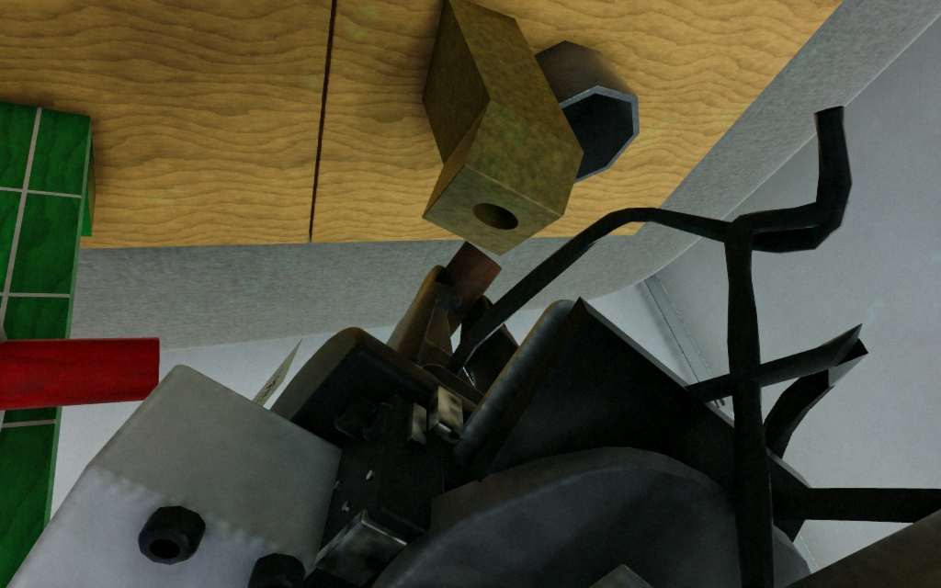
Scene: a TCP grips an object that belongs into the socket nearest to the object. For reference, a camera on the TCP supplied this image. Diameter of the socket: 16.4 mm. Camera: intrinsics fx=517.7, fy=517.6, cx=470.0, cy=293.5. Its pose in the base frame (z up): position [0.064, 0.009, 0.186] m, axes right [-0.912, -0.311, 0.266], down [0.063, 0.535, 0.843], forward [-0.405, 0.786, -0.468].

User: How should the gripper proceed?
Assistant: Swing the object's tail end 17 degrees right and 20 degrees toward the camera, pivoting on its leading end. Move the object 1.0 mm left and 5.3 mm away from the camera. Then guide it straight in.

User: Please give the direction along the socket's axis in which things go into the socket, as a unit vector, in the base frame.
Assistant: [-0.48, -0.35, -0.81]

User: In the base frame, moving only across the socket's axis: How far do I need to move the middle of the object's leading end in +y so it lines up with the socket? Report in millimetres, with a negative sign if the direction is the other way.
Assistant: 5.1

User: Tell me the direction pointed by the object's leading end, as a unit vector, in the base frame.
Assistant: [-0.59, -0.64, -0.49]
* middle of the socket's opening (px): (495, 216)
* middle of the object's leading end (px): (484, 254)
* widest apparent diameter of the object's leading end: 47 px
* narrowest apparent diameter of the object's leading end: 2 px
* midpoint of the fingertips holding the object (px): (447, 300)
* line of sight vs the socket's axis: 64 degrees
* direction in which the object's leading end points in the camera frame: [0.60, -0.80, -0.04]
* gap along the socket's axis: 16.6 mm
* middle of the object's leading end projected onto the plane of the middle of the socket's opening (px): (500, 211)
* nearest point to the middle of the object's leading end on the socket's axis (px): (479, 259)
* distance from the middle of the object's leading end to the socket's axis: 5.4 mm
